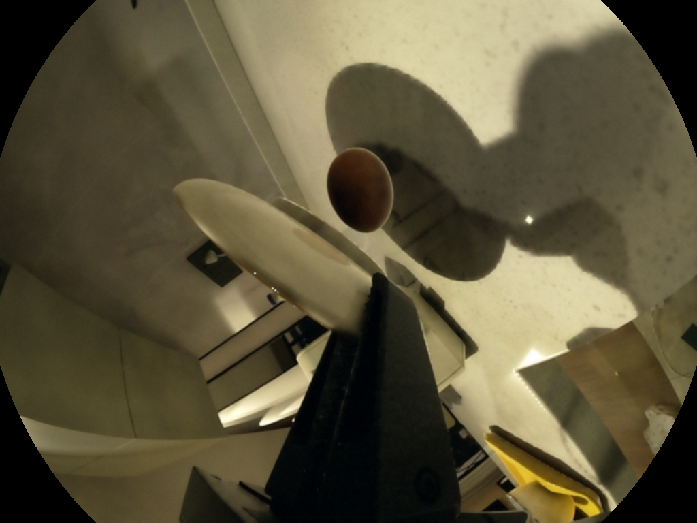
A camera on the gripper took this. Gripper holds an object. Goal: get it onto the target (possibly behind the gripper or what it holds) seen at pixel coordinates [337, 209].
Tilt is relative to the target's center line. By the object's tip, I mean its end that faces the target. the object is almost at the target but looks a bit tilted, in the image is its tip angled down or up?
its tip is angled up.

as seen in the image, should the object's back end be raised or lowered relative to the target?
it should be raised.

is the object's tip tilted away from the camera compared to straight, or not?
yes

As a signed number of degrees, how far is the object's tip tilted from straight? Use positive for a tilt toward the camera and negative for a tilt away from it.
-2°

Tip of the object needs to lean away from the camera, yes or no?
No

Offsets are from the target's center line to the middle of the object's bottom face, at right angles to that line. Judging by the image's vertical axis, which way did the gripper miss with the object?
Down

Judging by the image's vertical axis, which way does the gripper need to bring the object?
Up
